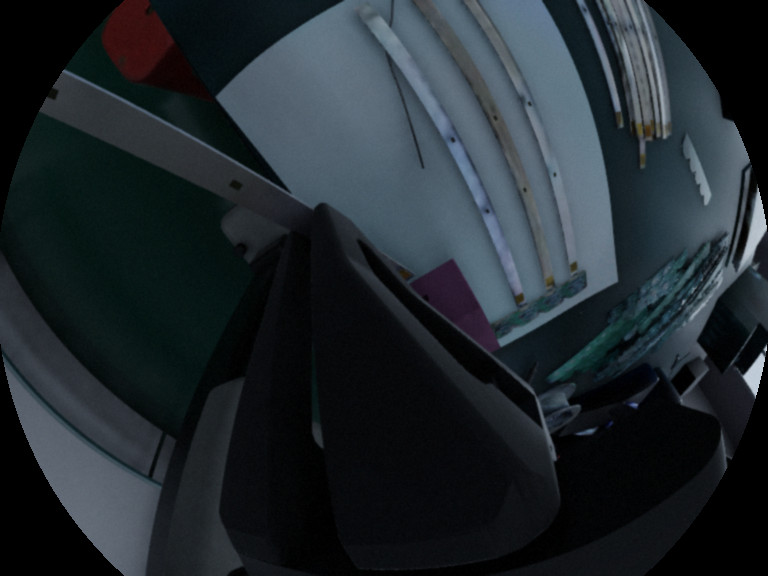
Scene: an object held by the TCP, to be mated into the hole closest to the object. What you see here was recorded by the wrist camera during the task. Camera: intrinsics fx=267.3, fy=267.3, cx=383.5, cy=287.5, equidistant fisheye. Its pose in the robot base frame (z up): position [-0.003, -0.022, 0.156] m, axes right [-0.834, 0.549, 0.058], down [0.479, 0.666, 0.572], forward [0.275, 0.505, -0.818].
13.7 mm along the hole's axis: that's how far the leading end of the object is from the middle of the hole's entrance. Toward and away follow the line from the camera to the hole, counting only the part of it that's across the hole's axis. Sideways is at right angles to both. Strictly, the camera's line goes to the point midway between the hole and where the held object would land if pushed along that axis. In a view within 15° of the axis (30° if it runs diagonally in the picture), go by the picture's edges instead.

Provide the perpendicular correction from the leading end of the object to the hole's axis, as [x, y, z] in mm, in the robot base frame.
[2.4, 1.2, 5.1]
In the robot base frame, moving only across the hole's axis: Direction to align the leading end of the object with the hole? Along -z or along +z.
+z
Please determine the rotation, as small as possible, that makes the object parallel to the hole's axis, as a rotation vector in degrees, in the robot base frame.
[20, -1, -4]
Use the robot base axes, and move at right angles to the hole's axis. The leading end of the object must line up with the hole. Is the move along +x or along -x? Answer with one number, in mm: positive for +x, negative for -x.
2.4
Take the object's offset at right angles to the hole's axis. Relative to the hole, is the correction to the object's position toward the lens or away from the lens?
Toward the lens
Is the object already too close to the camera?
No
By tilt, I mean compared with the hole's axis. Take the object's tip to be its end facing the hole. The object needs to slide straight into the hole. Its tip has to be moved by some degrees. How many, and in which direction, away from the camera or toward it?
18 degrees, toward the camera.
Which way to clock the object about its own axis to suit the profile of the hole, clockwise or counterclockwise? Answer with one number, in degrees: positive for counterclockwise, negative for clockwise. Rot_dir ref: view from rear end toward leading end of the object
-3
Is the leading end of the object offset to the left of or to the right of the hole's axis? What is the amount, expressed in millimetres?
3.8 mm right
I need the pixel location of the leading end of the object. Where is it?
(407, 279)
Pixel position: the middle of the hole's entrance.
(418, 303)
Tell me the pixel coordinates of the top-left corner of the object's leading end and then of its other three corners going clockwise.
(399, 283), (414, 273), (415, 275), (400, 285)
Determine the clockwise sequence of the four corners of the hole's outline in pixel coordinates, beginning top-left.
(407, 305), (426, 294), (429, 300), (409, 312)
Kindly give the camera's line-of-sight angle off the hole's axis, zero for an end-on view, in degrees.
40
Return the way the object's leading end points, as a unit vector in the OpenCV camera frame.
[0.49, 0.21, 0.85]
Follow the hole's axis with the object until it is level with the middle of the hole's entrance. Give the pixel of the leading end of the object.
(419, 293)
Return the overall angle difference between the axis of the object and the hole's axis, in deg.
20
